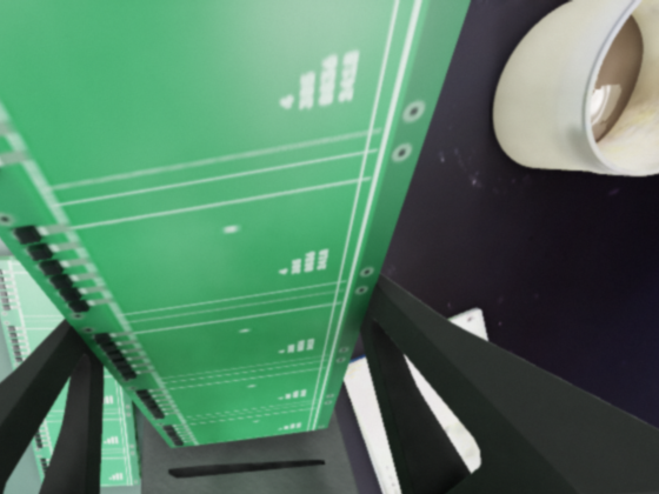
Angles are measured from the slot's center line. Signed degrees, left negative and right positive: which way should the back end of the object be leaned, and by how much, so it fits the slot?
+7°

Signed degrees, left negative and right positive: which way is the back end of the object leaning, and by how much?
-7°

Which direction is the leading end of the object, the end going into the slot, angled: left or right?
right

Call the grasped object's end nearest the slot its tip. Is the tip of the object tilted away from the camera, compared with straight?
Yes

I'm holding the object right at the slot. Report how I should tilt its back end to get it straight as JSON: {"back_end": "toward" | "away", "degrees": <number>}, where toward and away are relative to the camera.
{"back_end": "away", "degrees": 9}

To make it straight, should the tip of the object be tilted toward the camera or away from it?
The tip should be tilted 9° toward the camera.

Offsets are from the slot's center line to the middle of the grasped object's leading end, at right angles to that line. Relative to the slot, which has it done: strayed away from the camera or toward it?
away

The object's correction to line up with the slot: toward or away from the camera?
Toward

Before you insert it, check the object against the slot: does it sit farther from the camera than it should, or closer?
Farther

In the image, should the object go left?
No
